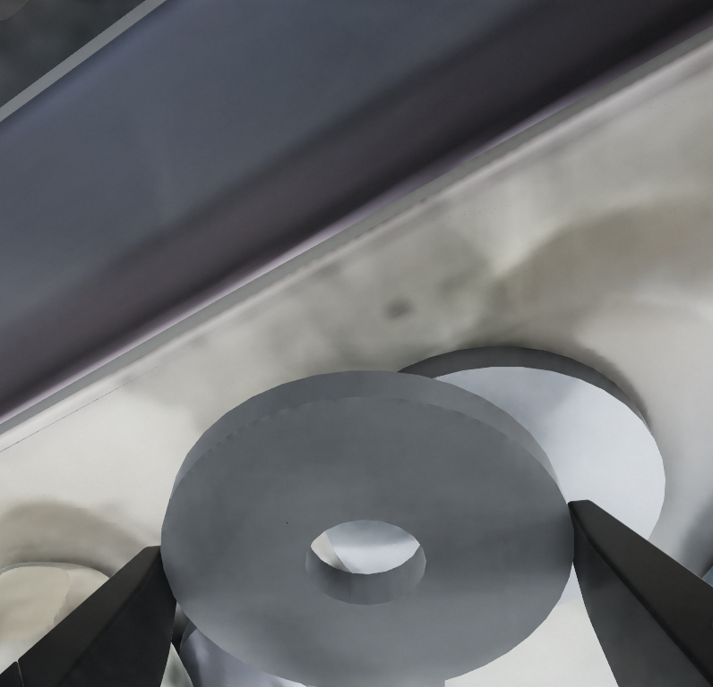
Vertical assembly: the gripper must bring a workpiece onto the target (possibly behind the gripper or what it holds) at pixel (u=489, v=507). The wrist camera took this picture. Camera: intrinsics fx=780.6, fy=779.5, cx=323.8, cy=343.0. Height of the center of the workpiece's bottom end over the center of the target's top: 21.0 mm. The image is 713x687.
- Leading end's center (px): (364, 533)
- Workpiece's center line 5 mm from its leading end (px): (365, 553)
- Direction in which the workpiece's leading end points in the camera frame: [0.03, -0.52, 0.85]
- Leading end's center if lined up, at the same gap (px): (504, 582)
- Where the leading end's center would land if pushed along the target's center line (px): (364, 460)
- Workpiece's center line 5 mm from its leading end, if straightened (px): (365, 553)
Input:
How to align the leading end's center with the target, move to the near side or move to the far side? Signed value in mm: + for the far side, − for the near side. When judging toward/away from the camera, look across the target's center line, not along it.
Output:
+16.5
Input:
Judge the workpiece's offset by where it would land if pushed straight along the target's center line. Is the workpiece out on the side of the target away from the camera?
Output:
No
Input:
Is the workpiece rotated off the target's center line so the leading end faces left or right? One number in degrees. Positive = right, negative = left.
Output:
-1
